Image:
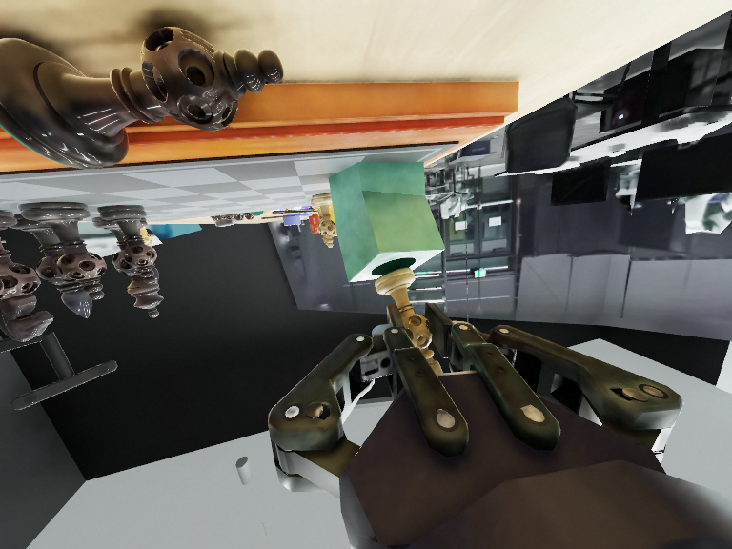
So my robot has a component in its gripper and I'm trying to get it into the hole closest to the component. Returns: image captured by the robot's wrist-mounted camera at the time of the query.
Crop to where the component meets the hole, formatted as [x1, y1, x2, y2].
[350, 240, 490, 380]
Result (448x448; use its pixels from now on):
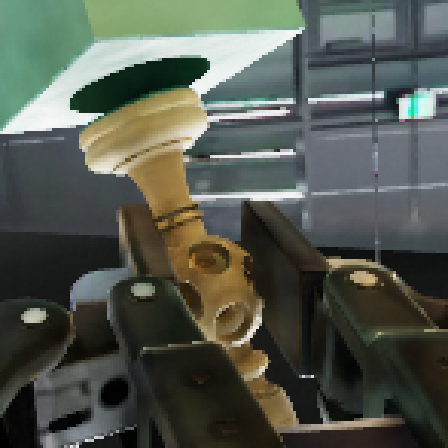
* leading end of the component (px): (136, 112)
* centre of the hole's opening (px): (139, 86)
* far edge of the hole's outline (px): (144, 104)
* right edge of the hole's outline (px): (212, 64)
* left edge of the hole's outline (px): (68, 107)
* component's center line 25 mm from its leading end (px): (175, 212)
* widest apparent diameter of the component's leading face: 126 px
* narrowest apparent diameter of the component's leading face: 28 px
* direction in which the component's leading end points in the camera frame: [-0.32, -0.91, 0.26]
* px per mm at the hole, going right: 4.4
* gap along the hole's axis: 4.4 mm
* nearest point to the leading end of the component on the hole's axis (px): (144, 104)
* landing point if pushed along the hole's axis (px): (131, 95)
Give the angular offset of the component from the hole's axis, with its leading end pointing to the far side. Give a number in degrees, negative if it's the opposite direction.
-1.4
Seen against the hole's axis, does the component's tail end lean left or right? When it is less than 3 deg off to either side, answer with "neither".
right
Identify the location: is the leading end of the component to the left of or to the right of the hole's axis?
left
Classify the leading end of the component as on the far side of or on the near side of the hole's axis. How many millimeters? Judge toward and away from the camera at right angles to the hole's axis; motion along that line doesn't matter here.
Unclear from this view: somewhere between 3.0 mm to the far side and 14.0 mm to the far side. I'd look again from closer, or from another side.
